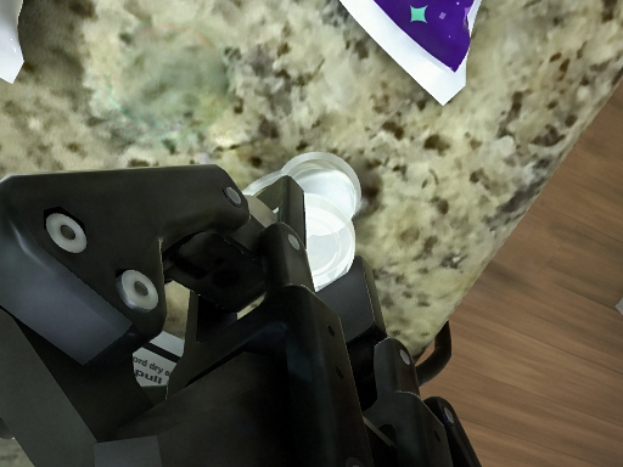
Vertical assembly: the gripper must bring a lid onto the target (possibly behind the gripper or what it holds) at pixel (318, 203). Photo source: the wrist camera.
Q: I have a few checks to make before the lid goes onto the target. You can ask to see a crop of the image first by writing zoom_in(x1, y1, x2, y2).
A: zoom_in(190, 100, 390, 300)
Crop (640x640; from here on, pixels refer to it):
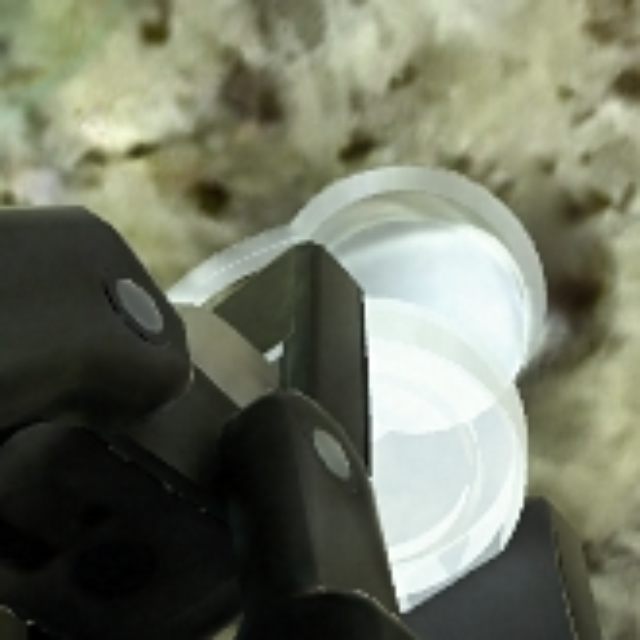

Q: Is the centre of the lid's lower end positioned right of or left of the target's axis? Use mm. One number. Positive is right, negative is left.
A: -6.1

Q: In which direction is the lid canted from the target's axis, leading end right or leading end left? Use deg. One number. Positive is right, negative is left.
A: 4

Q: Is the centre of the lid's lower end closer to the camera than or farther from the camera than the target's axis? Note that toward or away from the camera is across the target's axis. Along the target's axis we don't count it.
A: farther

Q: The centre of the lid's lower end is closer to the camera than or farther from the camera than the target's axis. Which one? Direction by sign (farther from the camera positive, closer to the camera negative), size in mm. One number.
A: 1.3

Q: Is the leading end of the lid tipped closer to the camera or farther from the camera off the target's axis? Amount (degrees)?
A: closer, 2 degrees
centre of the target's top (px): (410, 329)
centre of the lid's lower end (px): (364, 442)
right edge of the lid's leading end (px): (527, 431)
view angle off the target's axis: 25 degrees
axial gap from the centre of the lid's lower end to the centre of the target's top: 22.3 mm
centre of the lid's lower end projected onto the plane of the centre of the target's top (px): (356, 346)
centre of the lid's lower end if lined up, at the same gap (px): (424, 424)
